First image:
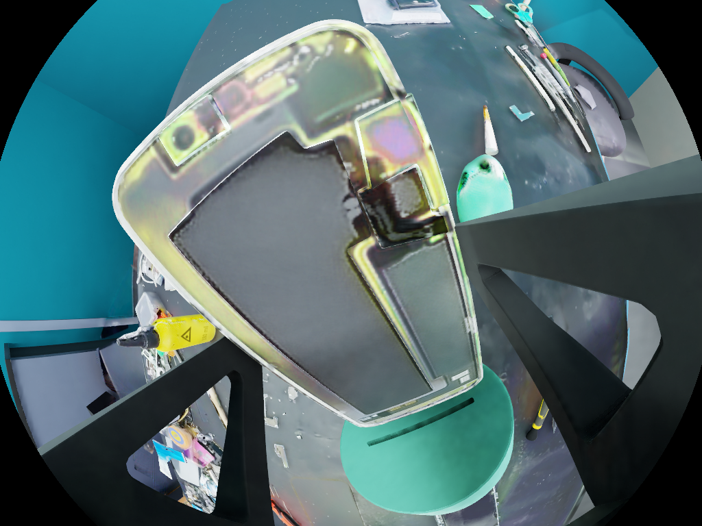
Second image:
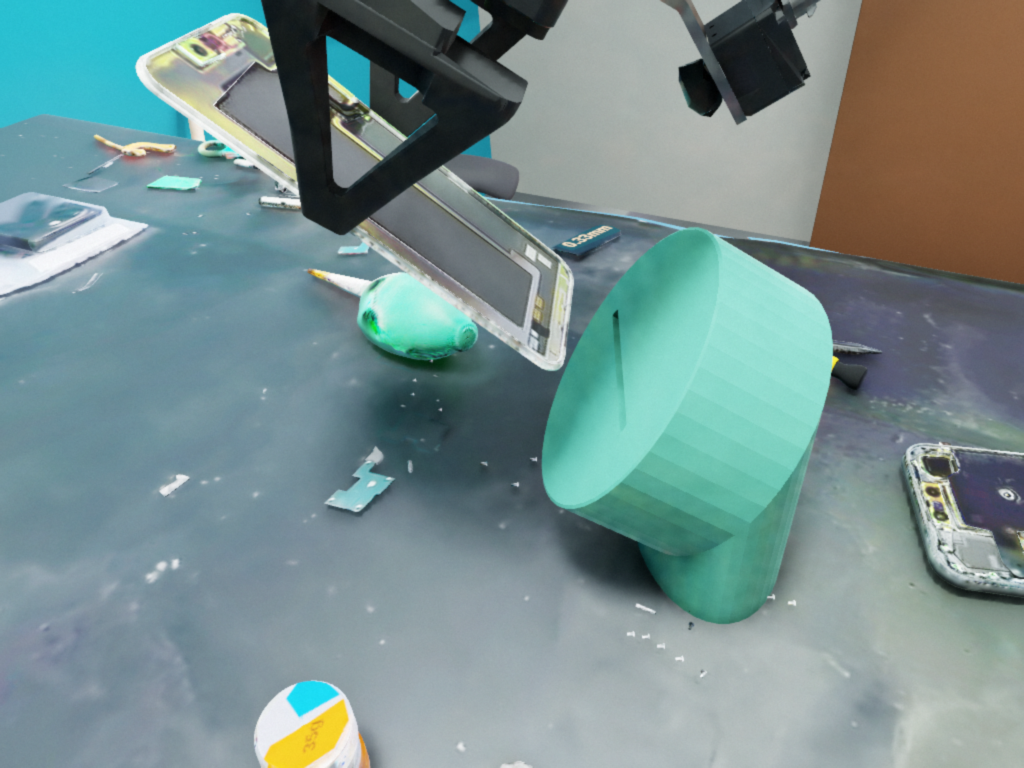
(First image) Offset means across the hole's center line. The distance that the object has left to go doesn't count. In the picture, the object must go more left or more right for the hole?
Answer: More left
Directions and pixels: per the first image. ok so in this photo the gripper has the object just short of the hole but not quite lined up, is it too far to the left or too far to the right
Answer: too far to the right
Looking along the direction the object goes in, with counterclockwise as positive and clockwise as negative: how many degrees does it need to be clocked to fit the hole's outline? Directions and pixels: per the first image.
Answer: 2°
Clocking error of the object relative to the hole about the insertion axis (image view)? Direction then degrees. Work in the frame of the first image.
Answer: CW 2 deg
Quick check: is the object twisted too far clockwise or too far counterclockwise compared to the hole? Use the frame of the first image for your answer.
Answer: clockwise
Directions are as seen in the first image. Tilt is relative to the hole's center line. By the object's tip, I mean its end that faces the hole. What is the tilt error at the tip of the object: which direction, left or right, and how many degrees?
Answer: Left, 3°
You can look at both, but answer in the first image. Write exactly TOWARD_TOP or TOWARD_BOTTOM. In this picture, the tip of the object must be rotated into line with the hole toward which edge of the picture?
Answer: TOWARD_BOTTOM
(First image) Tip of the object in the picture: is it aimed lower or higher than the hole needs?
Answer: higher
